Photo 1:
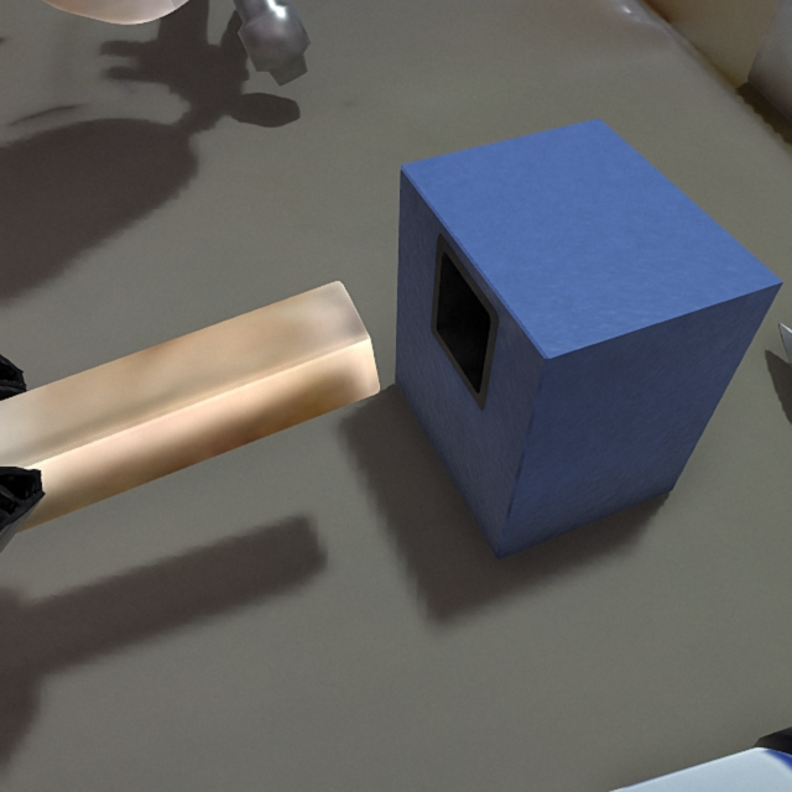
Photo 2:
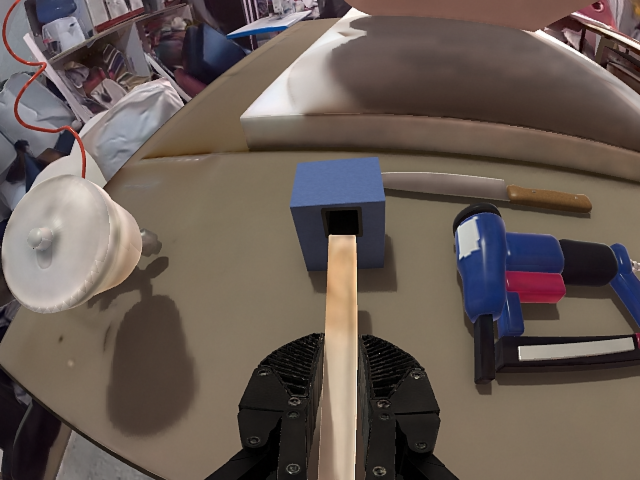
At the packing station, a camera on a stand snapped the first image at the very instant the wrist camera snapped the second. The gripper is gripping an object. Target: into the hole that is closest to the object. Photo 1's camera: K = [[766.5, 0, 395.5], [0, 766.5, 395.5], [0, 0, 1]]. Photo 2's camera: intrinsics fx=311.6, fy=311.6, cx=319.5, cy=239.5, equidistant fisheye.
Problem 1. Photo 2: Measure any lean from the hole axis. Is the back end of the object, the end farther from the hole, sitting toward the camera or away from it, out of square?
Away from it
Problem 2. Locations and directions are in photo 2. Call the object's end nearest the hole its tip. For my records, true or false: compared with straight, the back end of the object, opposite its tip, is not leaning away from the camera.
False
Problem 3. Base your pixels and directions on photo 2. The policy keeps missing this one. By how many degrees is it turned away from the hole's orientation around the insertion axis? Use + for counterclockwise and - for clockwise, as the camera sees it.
-3°
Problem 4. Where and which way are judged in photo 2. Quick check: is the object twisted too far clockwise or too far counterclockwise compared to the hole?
clockwise
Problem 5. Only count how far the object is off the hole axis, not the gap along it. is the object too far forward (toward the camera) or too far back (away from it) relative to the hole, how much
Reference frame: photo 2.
too far forward, 6.1 mm
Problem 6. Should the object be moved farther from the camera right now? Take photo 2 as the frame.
Yes
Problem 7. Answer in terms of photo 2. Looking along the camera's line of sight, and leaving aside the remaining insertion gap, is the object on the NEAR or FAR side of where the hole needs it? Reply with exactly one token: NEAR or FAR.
NEAR
